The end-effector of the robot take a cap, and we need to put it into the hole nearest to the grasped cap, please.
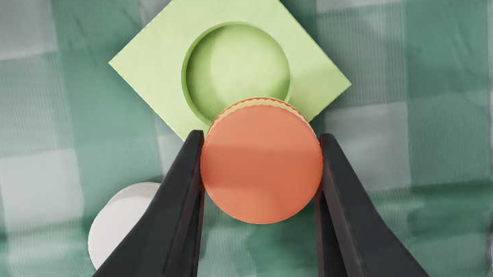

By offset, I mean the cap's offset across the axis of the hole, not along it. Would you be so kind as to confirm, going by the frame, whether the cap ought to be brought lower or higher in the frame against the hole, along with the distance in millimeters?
Higher, 21.1 mm
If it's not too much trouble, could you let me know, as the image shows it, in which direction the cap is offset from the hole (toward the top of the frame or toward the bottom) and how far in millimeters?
Toward the bottom of the frame, 21.1 mm
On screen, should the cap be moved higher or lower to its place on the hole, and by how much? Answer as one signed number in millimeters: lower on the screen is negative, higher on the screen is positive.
+21.1 mm
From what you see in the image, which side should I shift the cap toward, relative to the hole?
The left
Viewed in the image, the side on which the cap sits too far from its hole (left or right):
Right
